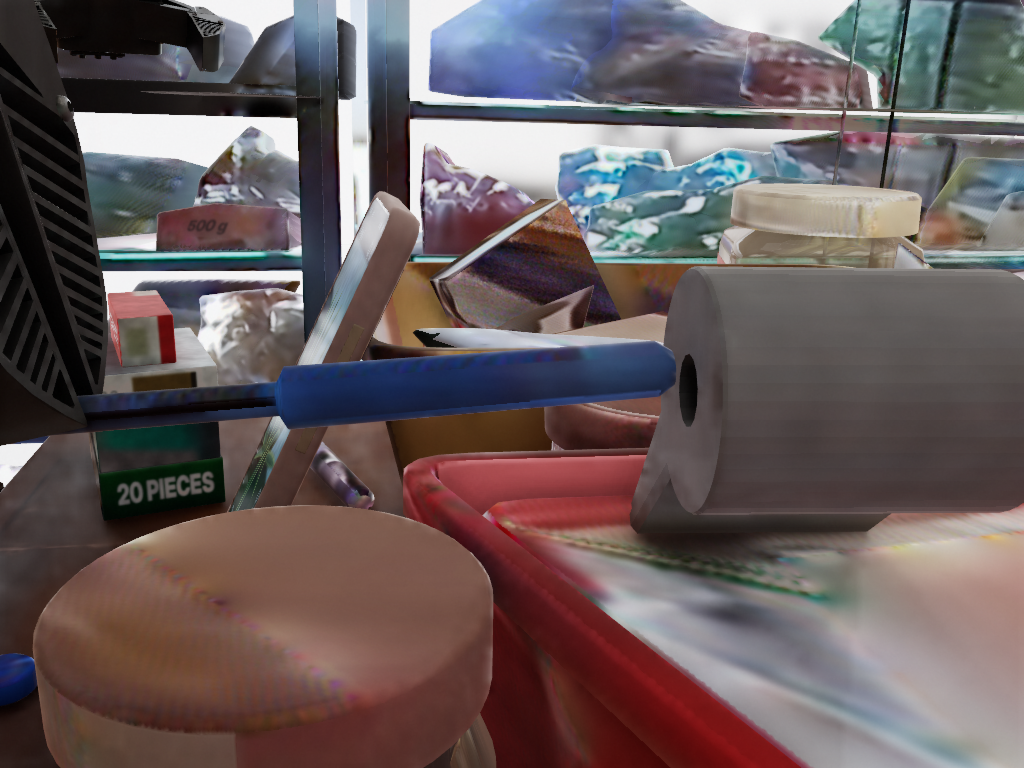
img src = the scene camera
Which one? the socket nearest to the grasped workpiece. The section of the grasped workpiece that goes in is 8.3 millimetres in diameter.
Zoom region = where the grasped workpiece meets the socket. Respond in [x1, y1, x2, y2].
[400, 140, 780, 520]
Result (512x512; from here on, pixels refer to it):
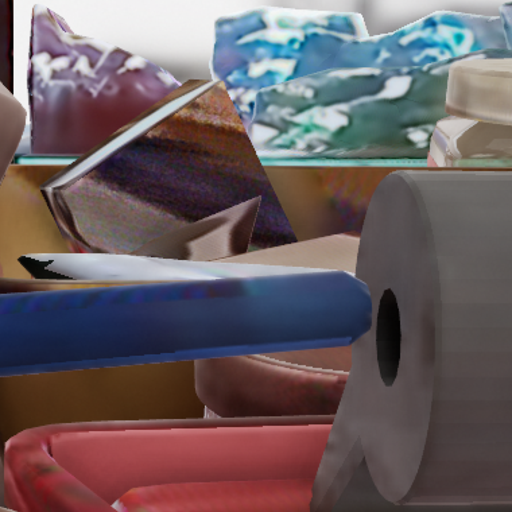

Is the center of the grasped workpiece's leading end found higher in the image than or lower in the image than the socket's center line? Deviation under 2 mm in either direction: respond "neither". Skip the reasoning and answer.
Higher

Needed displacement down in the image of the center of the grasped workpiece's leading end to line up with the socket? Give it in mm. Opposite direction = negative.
3.3

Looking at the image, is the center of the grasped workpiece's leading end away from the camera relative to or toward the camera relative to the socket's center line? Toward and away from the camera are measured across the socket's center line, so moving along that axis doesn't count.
Toward

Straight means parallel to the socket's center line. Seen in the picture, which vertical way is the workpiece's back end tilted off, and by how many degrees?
Down, 4.6°

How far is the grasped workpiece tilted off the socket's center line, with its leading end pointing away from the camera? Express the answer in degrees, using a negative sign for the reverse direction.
-0.3

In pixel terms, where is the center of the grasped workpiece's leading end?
(366,306)

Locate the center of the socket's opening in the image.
(388,337)

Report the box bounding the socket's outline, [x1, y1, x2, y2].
[376, 288, 400, 386]

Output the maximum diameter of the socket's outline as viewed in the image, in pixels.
98 px

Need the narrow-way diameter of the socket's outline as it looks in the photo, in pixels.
25 px

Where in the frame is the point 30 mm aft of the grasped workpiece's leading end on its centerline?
(77,329)

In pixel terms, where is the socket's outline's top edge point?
(388,287)

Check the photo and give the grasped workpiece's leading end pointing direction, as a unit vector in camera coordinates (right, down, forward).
[1.00, -0.08, 0.06]

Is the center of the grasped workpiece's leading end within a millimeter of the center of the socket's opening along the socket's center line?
No

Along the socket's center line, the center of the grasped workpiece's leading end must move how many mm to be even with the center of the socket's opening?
4.4 mm

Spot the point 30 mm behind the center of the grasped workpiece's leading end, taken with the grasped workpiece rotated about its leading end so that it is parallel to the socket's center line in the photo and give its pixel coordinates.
(76,305)

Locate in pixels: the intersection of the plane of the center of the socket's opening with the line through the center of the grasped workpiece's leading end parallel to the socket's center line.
(408,306)

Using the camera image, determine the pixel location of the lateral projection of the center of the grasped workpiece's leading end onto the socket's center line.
(348,337)
